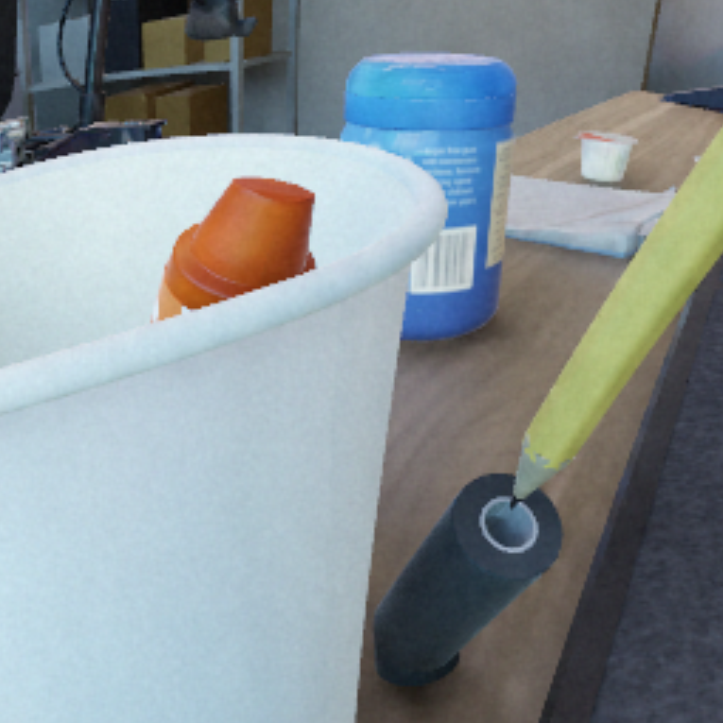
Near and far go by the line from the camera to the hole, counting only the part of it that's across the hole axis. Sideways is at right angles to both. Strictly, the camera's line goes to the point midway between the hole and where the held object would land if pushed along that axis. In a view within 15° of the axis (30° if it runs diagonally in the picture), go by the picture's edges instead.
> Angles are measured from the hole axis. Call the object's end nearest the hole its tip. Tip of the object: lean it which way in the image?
Left
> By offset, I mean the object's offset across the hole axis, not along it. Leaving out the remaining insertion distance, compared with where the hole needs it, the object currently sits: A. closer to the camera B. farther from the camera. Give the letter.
A
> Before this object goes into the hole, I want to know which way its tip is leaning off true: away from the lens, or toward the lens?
Toward the lens
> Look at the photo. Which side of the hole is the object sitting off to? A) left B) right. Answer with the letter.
A
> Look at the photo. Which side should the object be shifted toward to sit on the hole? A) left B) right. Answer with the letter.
B
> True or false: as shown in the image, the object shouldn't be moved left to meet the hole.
True
